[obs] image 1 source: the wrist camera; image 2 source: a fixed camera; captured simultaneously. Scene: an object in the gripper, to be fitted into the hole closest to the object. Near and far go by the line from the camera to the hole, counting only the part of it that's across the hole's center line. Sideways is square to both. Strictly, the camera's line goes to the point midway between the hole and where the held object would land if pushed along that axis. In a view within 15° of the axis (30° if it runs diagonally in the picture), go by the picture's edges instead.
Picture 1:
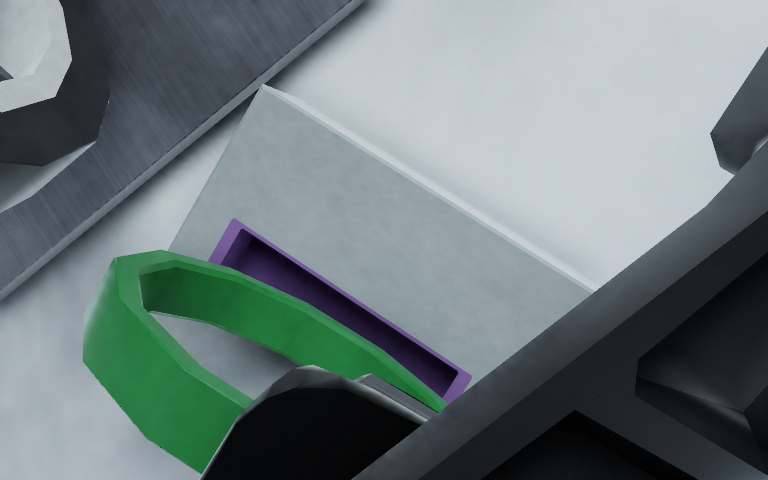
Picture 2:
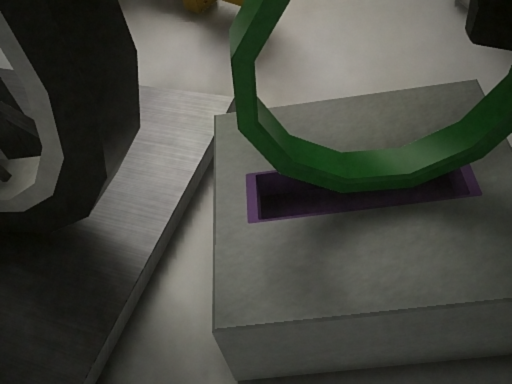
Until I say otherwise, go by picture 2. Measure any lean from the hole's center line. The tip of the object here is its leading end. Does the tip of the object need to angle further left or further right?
Further right

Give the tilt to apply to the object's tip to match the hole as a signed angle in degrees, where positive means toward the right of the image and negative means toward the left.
+5°

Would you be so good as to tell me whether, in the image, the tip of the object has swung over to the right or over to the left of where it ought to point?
It has swung 5° over to the left.

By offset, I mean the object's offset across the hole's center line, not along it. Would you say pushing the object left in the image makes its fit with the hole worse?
No

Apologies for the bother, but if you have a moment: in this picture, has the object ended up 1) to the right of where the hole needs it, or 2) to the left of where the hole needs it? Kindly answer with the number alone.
1

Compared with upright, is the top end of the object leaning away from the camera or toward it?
away

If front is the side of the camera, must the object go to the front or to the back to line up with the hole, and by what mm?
To the back, 1 mm.
